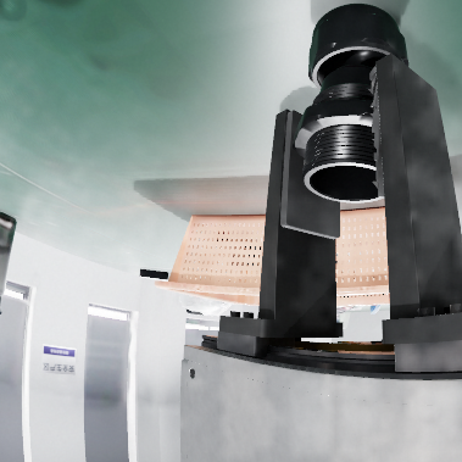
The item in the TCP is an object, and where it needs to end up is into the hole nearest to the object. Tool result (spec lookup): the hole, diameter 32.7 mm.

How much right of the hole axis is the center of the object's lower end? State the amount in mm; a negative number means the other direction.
-0.9
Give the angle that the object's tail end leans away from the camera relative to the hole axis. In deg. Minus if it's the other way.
-6
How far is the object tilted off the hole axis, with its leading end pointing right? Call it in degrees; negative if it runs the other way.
5
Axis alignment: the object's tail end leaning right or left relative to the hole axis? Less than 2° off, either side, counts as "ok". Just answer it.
left
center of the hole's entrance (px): (358, 76)
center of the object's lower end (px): (356, 81)
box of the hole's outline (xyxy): [317, 50, 399, 98]
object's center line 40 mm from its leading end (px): (351, 170)
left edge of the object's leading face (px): (328, 81)
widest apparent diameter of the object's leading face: 56 px
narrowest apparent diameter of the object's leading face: 37 px
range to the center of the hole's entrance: 15.8 cm
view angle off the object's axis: 49°
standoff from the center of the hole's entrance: 2.5 mm
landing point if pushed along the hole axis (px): (356, 76)
